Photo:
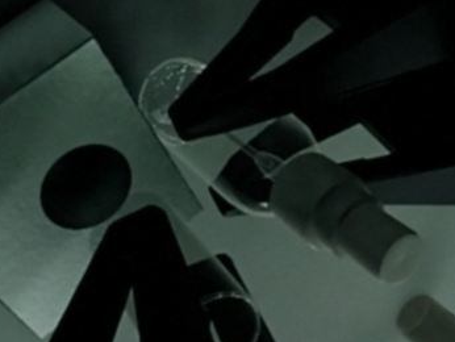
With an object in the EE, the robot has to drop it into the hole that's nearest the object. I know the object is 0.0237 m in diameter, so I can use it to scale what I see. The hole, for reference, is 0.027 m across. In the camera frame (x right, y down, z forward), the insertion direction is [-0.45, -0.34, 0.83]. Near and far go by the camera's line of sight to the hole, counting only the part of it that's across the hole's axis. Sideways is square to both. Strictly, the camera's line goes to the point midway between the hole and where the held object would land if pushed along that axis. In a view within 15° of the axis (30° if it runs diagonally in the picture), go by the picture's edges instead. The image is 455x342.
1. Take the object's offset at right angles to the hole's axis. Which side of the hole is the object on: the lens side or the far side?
the far side

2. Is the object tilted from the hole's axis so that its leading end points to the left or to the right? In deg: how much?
0°

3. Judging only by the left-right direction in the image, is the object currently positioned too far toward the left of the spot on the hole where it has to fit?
No

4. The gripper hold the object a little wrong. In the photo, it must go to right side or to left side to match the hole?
Left side

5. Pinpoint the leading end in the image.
(133, 234)

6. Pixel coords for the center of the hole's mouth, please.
(87, 187)

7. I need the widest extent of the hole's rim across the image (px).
98 px

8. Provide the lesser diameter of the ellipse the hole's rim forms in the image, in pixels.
78 px

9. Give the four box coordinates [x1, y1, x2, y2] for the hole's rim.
[40, 144, 131, 229]

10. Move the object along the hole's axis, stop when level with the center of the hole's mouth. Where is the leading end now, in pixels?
(101, 188)
